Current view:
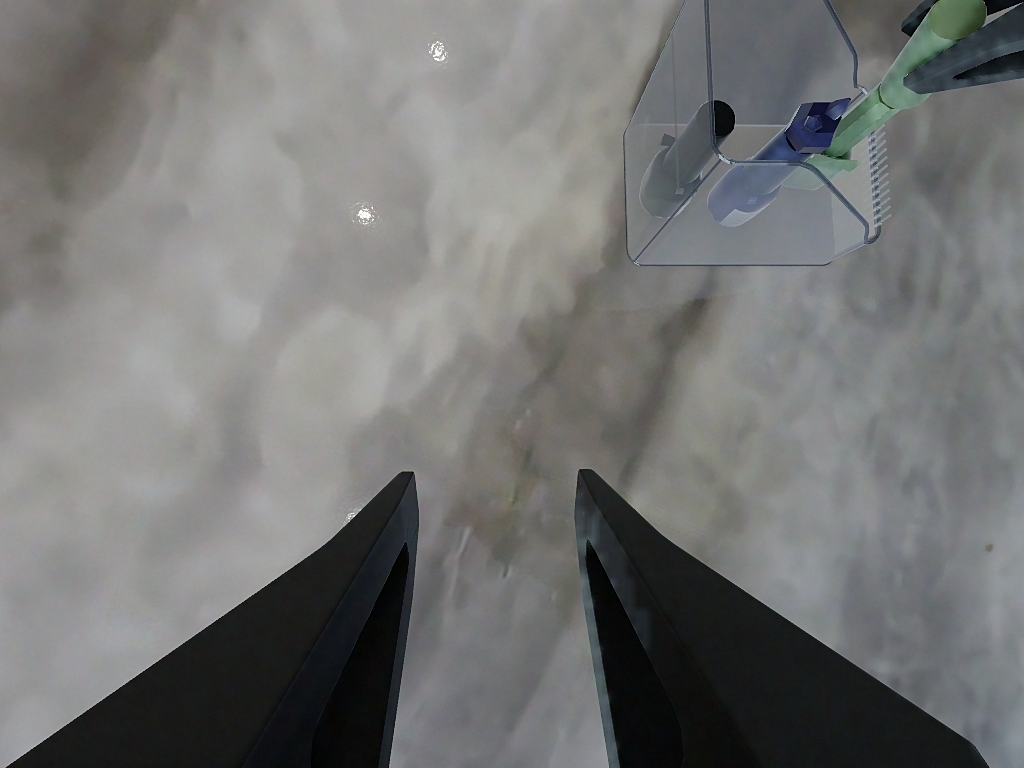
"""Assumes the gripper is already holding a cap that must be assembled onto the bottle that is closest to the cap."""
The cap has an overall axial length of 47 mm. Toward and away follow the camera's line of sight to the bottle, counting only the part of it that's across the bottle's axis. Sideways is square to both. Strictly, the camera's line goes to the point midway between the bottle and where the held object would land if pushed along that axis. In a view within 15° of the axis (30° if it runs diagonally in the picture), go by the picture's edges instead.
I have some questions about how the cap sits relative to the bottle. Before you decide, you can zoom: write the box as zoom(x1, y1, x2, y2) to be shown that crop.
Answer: zoom(784, 0, 1024, 240)
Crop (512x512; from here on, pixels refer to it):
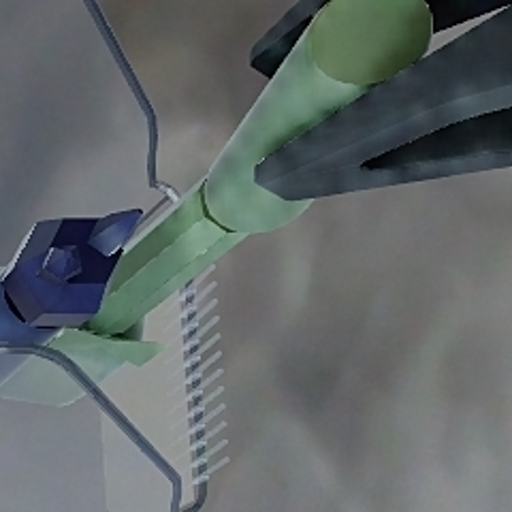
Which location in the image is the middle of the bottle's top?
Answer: (234, 198)
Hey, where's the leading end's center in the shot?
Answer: (260, 184)
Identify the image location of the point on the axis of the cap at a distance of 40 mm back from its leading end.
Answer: (350, 60)
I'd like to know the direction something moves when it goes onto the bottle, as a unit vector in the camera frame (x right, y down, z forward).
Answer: [-0.04, 0.08, 1.00]
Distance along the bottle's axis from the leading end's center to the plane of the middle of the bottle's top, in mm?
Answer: 7.0 mm
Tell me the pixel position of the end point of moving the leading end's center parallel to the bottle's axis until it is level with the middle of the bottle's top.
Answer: (235, 205)
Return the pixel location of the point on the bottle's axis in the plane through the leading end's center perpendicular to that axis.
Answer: (259, 177)
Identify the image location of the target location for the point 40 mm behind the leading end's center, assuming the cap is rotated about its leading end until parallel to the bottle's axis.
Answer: (437, 38)
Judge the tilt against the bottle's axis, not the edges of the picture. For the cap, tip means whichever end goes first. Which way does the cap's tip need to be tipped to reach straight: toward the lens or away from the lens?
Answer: Toward the lens, by 18°.
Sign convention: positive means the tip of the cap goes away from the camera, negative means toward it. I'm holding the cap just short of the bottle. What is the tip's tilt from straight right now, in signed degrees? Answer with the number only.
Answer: 18
